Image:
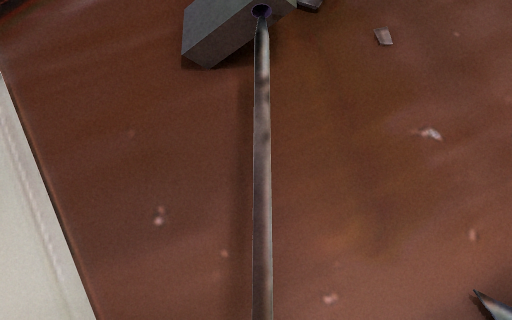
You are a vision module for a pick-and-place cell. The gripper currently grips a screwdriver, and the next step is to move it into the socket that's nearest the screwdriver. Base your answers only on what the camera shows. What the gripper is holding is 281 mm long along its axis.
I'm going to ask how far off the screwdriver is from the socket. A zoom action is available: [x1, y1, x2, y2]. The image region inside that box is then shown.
[230, 0, 330, 100]
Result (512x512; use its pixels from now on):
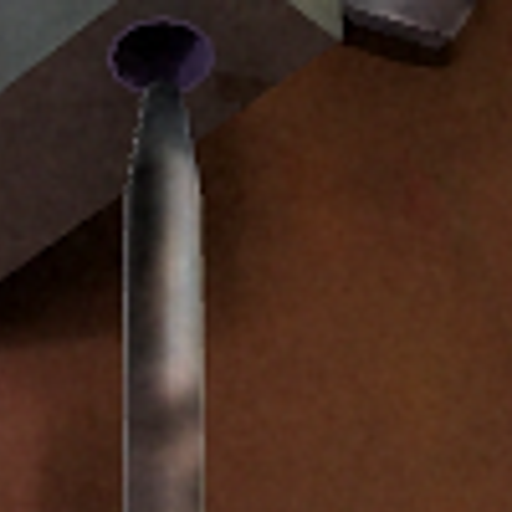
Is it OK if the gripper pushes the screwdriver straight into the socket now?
Not yet. Tilt the screwdriver's tail end 5° farther from the camera, pivoting on its leading end. Then slide it straight in.
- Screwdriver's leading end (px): (162, 93)
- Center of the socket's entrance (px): (161, 57)
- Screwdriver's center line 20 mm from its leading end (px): (168, 267)
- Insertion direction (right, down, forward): [-0.02, -0.88, 0.47]
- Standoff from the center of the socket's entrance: 3.7 mm
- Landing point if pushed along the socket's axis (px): (161, 60)
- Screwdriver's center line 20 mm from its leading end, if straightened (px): (167, 282)
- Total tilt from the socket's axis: 5°
